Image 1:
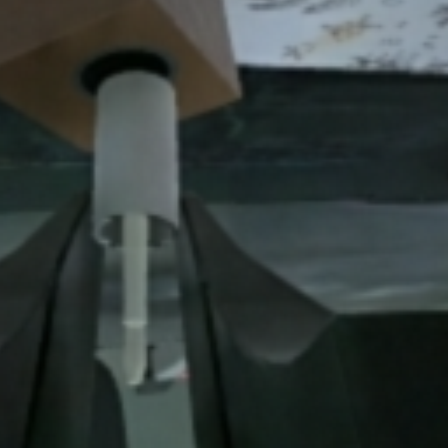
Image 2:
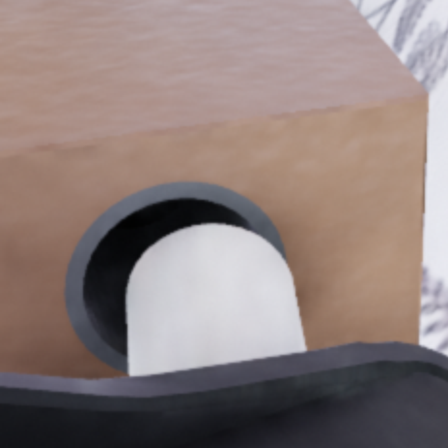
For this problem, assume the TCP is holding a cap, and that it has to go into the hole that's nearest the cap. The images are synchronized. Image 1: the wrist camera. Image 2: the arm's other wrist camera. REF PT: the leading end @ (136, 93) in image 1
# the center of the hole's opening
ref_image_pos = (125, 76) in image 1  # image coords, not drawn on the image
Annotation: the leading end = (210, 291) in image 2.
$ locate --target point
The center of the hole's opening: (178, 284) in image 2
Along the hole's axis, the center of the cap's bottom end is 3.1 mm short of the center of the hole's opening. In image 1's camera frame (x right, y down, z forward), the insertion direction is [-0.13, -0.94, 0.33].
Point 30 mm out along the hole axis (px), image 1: (144, 218)
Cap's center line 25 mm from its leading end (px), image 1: (135, 205)
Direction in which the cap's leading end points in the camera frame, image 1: [-0.01, -0.90, 0.44]
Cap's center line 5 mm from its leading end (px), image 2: (213, 322)
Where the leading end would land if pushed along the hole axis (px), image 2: (202, 274)
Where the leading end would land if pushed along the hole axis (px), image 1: (134, 80)

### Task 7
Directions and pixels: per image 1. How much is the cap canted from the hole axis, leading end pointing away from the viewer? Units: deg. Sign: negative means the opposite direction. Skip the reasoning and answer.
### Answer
7

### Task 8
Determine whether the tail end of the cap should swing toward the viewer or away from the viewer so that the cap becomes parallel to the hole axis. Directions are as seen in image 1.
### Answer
Away

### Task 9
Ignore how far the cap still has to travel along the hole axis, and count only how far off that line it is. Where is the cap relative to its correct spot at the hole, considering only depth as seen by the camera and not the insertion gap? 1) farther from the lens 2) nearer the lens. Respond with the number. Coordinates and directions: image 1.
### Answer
1

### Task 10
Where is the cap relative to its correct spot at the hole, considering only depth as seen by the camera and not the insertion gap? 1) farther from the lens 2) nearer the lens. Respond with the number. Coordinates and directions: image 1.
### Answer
1

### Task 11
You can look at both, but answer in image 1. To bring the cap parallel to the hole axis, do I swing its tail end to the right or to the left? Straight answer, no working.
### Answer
Right

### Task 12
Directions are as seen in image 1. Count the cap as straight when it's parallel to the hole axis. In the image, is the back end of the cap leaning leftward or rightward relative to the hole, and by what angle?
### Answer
Leftward, 7°
